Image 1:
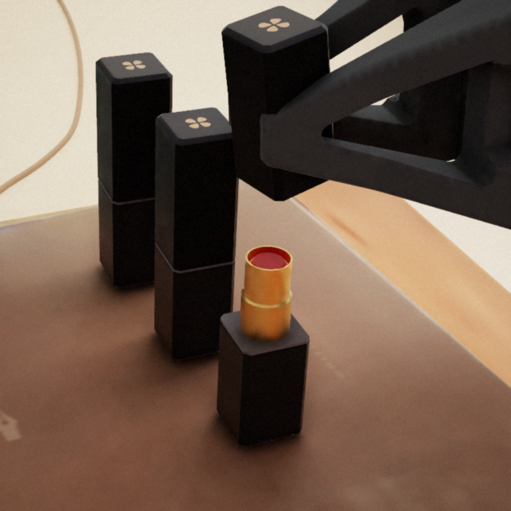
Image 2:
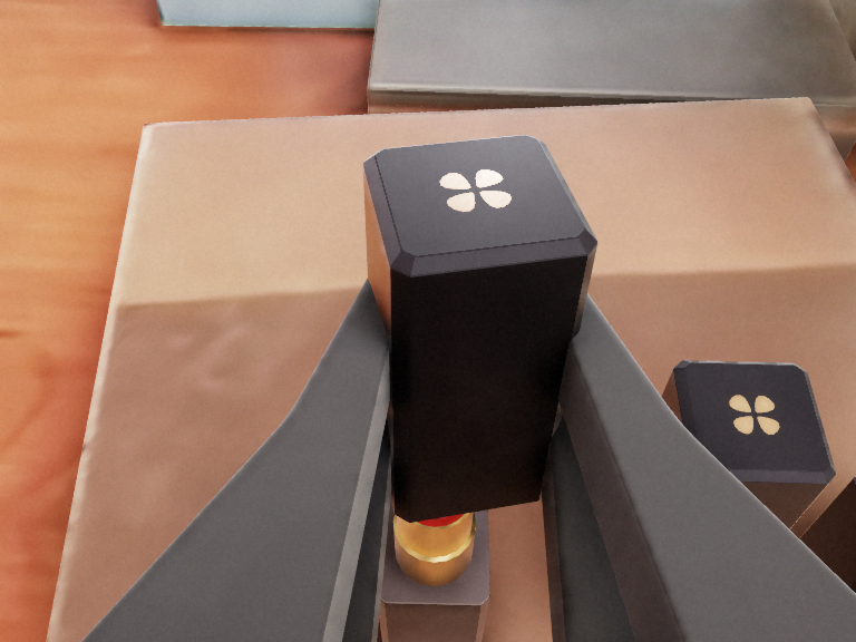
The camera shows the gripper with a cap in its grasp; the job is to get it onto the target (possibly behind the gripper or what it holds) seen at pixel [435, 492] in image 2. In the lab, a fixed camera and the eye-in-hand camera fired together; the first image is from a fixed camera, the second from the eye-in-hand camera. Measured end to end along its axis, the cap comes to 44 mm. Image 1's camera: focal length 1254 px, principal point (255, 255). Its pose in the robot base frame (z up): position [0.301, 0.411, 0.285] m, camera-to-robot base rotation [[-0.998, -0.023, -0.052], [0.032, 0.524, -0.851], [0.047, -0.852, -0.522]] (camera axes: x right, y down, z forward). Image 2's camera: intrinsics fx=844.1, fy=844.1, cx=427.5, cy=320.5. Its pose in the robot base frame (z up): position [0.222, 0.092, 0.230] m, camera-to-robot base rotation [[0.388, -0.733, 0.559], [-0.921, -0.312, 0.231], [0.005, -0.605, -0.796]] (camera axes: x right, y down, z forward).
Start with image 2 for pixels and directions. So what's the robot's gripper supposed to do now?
Swing the cap's rear end 8° toward the viewer, pivoting on its bottom. Move the cap 2.9 mm to the left and 4.8 mm away from the viewer. Then push it straight on.
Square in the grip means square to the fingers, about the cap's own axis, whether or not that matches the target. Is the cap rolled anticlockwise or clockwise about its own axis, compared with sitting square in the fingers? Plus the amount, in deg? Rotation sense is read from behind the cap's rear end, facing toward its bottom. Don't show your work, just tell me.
Anticlockwise, 13°
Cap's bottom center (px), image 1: (285, 174)
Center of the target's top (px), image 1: (268, 257)
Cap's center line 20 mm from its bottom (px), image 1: (280, 109)
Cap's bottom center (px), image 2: (456, 448)
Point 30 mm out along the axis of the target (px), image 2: (438, 394)
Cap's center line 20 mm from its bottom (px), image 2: (463, 349)
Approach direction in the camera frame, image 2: [-0.01, 0.60, 0.80]
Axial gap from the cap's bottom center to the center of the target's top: 23.9 mm
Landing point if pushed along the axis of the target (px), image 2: (452, 520)
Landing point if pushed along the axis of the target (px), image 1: (280, 250)
